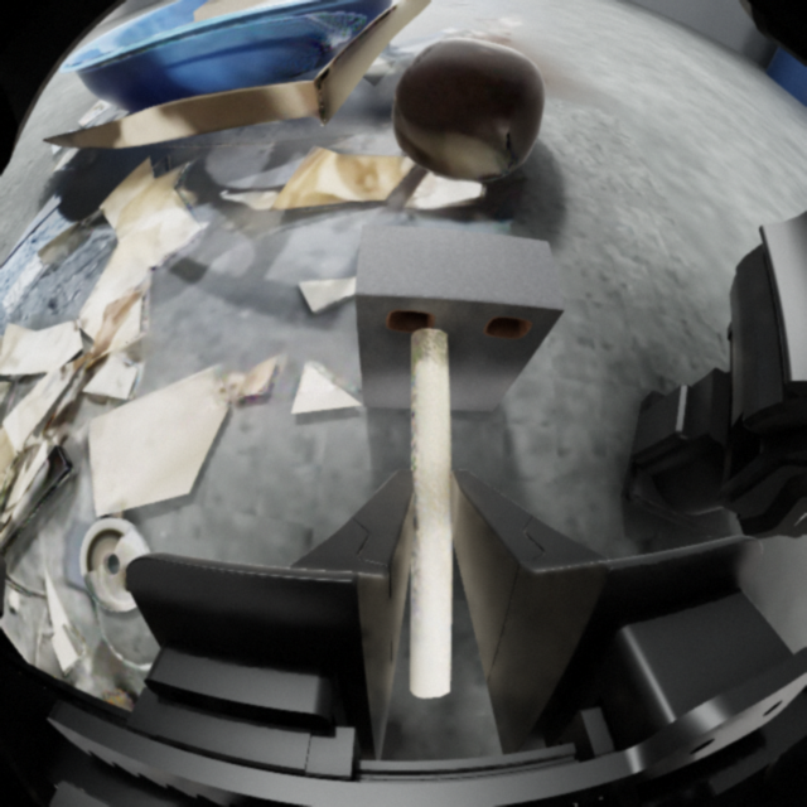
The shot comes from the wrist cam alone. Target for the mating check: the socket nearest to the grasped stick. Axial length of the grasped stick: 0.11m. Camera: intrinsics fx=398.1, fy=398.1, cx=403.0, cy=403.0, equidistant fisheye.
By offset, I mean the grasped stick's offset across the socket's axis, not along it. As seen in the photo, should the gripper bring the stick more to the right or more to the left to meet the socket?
It should bring it more to the left.

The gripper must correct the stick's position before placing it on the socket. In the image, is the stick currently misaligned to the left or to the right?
To the right

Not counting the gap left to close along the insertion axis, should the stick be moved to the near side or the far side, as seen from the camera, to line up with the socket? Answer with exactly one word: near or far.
near

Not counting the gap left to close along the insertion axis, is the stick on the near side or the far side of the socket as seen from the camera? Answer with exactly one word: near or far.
far

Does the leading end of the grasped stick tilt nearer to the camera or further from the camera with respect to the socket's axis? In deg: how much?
6° nearer

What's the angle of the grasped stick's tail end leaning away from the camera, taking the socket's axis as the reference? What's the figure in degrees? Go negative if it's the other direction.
6

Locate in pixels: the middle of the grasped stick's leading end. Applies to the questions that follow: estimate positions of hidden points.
(428, 333)

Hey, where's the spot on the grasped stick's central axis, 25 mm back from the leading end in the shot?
(430, 409)

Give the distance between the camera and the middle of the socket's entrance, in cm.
12.7 cm

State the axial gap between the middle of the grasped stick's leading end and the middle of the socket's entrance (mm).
3

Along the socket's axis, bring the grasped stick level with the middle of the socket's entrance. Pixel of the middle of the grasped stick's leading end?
(428, 324)

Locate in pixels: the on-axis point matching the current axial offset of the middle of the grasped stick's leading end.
(410, 330)

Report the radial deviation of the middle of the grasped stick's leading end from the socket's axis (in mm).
6
